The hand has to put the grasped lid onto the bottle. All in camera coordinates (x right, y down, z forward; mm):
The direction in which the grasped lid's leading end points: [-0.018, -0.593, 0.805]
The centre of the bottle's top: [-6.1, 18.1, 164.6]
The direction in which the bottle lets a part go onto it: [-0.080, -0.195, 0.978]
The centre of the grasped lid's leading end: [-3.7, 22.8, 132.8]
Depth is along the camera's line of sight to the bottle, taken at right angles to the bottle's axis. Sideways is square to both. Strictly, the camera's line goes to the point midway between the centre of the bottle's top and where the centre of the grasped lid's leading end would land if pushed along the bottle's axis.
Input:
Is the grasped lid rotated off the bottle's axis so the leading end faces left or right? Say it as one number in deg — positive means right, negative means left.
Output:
6
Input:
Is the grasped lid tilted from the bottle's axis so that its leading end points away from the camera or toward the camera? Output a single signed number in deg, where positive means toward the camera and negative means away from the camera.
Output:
25
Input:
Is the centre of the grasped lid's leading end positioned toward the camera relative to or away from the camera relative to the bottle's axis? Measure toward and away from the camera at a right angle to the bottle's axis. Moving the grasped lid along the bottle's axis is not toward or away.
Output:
Toward
